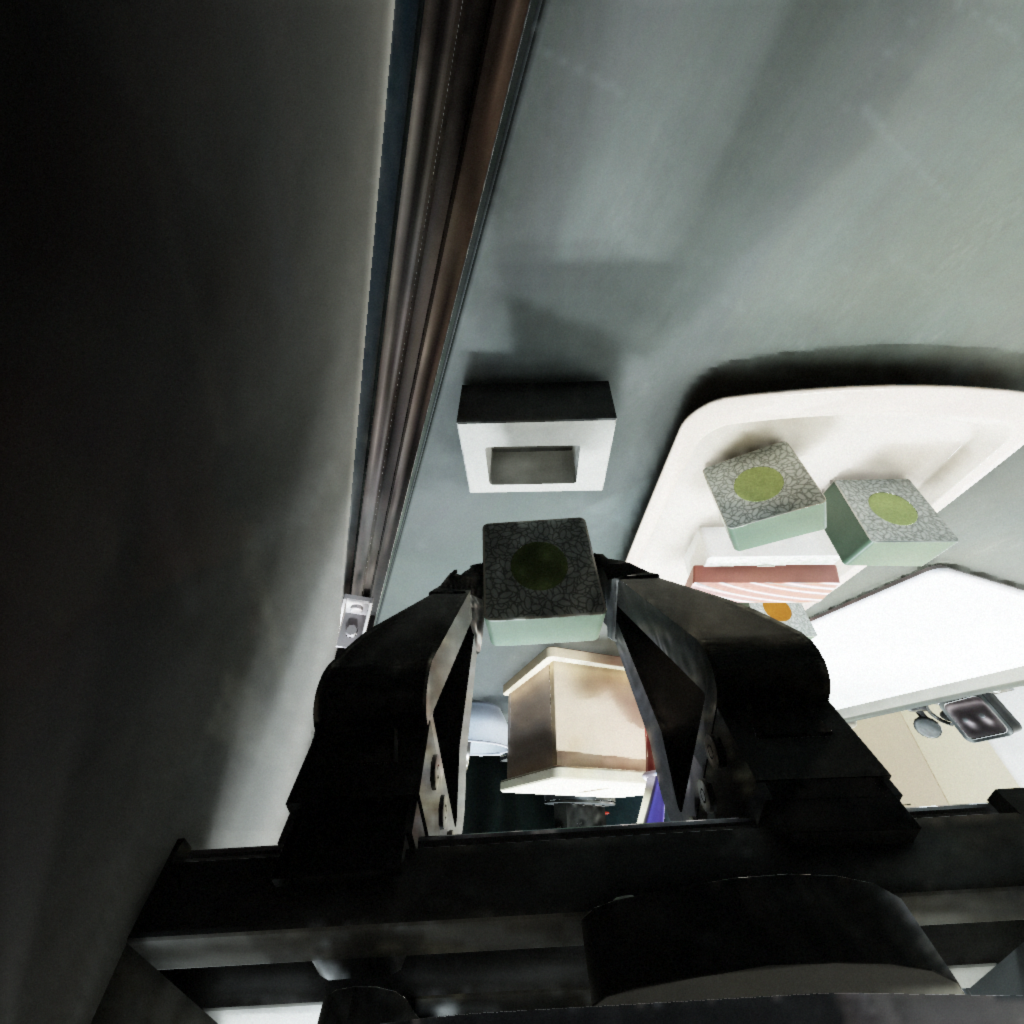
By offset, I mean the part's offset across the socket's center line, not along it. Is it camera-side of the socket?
No.
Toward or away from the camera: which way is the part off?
Away from the camera
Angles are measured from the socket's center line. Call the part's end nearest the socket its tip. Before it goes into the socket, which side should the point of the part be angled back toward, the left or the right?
It should be angled back toward the right.
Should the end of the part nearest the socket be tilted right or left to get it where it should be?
right
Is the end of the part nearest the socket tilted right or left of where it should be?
left
